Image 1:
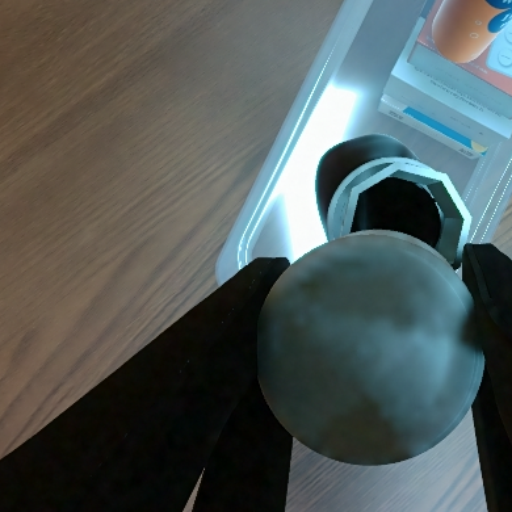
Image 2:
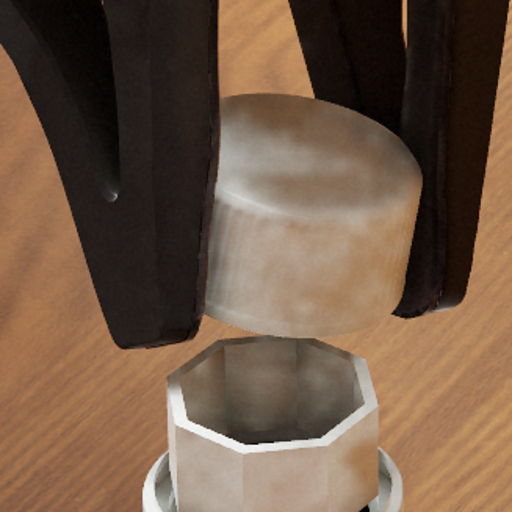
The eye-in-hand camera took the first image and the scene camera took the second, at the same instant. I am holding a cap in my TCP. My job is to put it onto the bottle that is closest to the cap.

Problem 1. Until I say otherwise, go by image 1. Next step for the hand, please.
Swing the cap's back end 10° to the right and 2° toward the bottom of the picture, pivoting on its leading end. Move the cap 6 mm to the right and 15 mm toward the top of the picture. Then slide it straight on.
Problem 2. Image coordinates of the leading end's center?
(377, 320)
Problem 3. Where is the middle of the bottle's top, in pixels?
(407, 229)
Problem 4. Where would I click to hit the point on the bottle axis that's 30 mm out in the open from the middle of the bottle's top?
(461, 243)
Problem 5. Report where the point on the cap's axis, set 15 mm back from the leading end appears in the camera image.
(368, 351)
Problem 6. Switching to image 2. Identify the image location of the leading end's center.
(275, 268)
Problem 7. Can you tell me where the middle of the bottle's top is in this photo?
(271, 391)
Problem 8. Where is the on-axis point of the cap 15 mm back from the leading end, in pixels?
(297, 156)
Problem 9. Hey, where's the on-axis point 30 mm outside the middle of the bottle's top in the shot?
(267, 162)
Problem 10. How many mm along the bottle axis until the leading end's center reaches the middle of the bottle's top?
6 mm
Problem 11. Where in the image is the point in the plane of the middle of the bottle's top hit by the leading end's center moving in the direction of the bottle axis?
(276, 313)
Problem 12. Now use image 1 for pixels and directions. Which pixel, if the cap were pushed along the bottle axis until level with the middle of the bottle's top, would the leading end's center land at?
(374, 310)
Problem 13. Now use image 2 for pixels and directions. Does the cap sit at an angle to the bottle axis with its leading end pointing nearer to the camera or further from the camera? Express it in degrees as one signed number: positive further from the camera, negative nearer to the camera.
-1
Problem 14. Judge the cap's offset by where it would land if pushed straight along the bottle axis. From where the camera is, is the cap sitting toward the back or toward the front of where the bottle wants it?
back
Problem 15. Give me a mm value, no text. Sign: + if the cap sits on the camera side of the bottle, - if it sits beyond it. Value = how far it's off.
-16
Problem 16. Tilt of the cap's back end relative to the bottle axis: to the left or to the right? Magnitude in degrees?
Right, 10°
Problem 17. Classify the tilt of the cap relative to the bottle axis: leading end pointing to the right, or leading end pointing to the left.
Left
